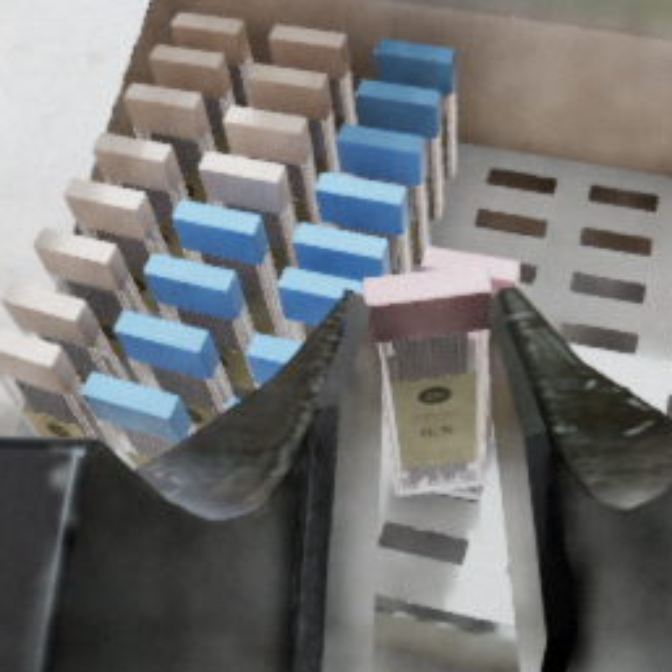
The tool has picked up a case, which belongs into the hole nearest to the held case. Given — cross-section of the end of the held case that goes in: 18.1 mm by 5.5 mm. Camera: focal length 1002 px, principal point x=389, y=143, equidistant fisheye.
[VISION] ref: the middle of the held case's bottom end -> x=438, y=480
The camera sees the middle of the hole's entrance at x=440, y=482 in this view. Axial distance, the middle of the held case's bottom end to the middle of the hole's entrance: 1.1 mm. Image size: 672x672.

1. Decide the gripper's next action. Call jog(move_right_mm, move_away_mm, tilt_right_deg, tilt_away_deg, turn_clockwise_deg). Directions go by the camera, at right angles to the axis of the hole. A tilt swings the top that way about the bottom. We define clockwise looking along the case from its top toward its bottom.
jog(0.5, 0.1, 0, 2, 21)
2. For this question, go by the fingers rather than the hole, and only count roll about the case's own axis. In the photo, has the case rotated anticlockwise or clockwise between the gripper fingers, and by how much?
It has rotated 5° anticlockwise between the fingers.
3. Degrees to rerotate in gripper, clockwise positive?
+5°
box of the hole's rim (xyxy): [397, 462, 483, 501]
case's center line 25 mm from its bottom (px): x=435, y=429
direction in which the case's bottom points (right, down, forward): [0.06, 0.66, 0.75]
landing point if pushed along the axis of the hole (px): x=438, y=482
